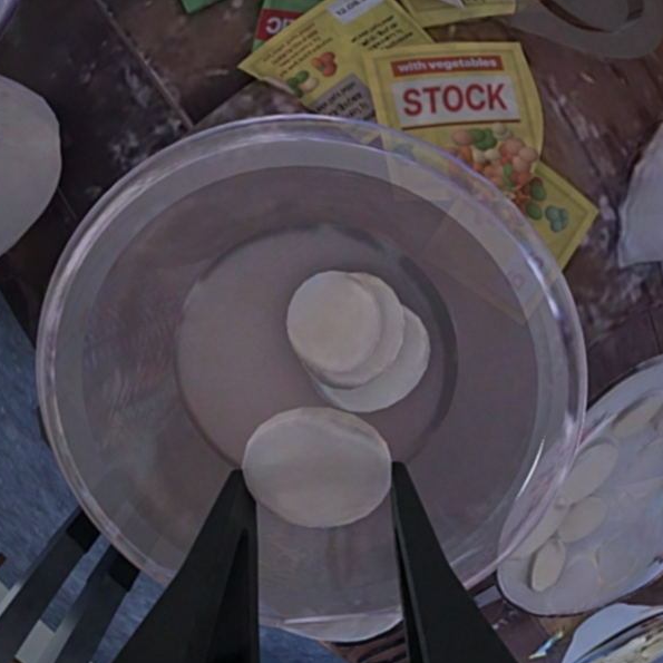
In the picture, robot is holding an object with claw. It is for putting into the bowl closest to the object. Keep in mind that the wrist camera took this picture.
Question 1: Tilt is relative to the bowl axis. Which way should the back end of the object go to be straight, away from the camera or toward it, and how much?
Toward the camera, 9 degrees.

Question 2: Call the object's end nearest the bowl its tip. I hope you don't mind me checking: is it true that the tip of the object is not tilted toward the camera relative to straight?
No

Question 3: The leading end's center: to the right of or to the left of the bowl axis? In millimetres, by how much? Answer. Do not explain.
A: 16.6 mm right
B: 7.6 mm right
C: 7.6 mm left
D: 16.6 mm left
B

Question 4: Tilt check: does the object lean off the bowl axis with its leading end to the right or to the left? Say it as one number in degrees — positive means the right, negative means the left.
-3

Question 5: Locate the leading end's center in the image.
[317, 467]

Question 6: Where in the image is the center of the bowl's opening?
[292, 453]

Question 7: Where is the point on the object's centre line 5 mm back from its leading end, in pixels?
[316, 480]

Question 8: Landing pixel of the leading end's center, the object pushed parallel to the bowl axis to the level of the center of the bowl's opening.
[319, 457]
